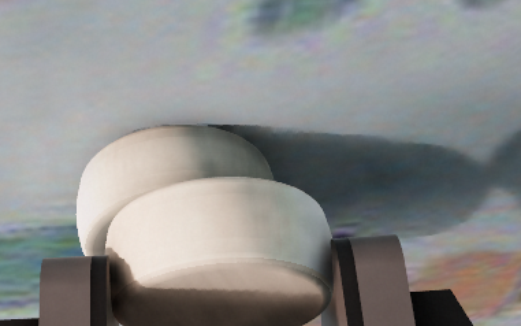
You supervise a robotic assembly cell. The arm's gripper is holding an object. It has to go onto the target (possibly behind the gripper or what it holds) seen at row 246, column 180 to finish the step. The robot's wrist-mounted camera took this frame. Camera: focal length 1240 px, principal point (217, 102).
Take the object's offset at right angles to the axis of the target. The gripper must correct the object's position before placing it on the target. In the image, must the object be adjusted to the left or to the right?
To the left
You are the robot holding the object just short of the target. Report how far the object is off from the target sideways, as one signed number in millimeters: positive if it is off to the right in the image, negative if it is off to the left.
+4.3 mm
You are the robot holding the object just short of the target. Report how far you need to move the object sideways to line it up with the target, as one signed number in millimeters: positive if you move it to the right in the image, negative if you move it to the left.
-4.3 mm
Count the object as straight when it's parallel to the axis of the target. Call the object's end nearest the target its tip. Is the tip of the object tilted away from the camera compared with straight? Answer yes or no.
no
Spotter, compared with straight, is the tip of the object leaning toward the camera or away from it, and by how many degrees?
Toward the camera, 7°
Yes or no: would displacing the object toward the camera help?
No
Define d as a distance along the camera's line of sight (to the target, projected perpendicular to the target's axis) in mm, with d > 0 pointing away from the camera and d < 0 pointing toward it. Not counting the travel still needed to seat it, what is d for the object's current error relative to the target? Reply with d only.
-13.0
